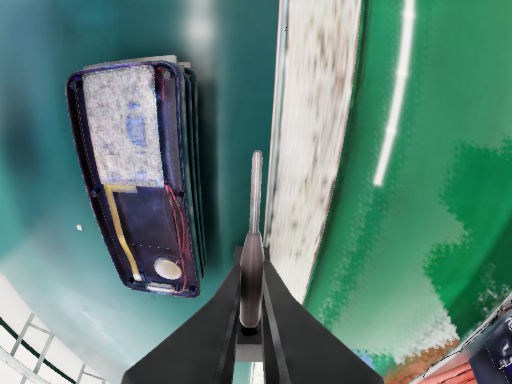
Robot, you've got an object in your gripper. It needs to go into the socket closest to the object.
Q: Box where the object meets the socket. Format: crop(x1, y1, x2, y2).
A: crop(230, 260, 330, 360)
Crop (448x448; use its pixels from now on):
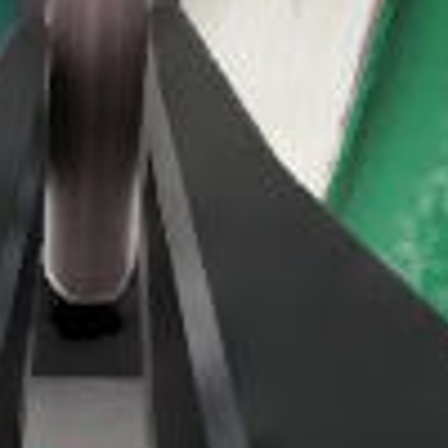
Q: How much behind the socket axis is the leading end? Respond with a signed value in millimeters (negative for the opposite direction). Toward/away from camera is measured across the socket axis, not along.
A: 0.5
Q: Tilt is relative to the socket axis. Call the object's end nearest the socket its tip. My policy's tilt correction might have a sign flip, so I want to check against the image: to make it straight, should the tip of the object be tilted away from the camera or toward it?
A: The tip should be tilted away from the camera.
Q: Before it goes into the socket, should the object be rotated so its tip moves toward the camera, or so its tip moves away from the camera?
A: It should be rotated so its tip moves away from the camera.
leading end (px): [88, 281]
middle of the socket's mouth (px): [87, 298]
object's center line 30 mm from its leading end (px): [98, 80]
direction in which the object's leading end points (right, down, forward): [-0.05, 0.95, 0.31]
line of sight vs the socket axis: 28 degrees
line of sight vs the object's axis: 42 degrees
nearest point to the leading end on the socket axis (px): [87, 285]
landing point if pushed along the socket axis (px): [87, 295]
